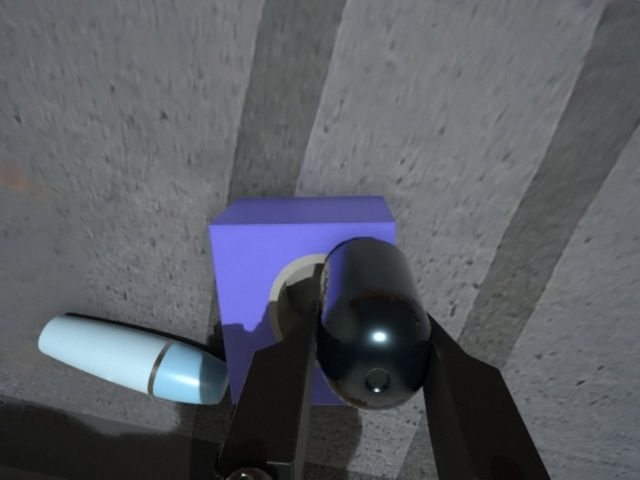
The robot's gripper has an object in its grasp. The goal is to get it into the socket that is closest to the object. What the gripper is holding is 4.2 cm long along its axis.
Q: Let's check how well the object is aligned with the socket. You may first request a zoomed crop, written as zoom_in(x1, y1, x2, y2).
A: zoom_in(170, 130, 480, 440)
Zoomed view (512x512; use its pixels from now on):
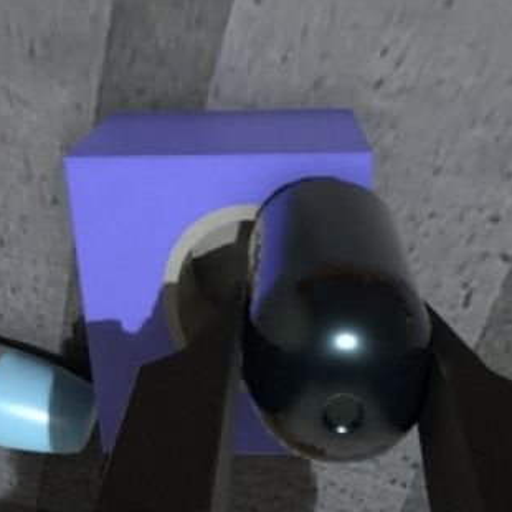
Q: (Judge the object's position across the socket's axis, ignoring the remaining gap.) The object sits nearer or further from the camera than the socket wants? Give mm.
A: Nearer, 13.3 mm.
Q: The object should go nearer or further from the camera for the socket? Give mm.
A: Further, 13.3 mm.
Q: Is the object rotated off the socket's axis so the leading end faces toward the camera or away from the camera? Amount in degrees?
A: Toward, 5 deg
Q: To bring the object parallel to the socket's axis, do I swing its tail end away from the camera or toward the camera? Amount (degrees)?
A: Toward, 5 deg
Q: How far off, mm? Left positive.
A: -15.3 mm
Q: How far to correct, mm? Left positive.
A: 15.3 mm
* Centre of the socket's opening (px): (253, 304)
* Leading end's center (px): (324, 261)
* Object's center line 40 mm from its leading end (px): (342, 405)
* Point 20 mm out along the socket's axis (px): (249, 358)
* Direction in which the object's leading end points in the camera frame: [0.05, -0.41, 0.91]
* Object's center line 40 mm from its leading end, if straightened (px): (343, 388)
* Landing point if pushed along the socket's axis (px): (322, 248)
